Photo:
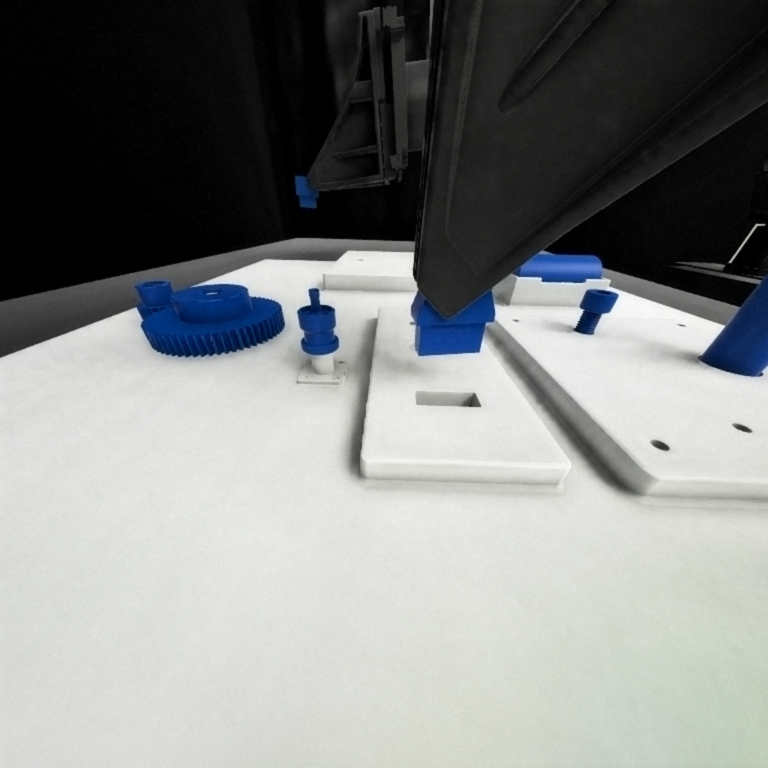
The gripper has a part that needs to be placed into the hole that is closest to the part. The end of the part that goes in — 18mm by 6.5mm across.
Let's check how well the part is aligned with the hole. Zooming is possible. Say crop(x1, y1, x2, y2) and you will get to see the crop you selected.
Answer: crop(380, 300, 500, 420)
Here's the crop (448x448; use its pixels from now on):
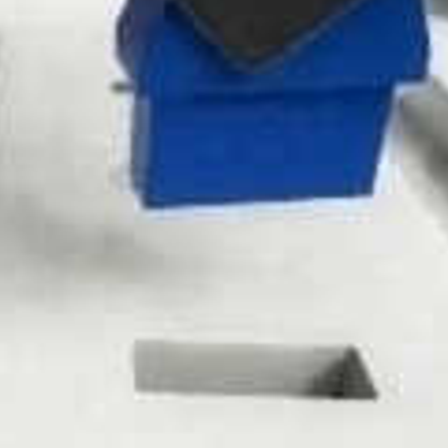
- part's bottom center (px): (247, 184)
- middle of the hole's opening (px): (249, 366)
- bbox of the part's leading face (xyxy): [128, 161, 372, 209]
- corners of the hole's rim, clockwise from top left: (127, 336), (354, 343), (380, 399), (135, 391)
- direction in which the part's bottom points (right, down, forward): [0.02, 0.83, 0.56]
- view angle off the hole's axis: 55 degrees
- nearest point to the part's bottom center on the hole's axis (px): (278, 219)
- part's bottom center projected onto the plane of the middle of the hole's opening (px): (222, 326)
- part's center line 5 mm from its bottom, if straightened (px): (257, 125)
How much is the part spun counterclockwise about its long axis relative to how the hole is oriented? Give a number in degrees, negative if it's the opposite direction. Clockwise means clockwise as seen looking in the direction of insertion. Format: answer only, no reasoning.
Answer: +7
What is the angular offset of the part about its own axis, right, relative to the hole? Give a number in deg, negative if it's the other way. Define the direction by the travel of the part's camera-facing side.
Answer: +7
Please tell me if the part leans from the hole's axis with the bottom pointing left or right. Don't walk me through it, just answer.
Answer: right
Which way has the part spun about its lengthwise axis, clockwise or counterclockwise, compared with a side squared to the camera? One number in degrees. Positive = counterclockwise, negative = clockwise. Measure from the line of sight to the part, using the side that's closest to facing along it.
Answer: +20
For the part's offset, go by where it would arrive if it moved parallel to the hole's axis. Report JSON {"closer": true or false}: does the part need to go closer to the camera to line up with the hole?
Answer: {"closer": true}
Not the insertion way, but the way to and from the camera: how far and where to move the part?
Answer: 5.2 mm closer to the camera
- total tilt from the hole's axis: 2 degrees
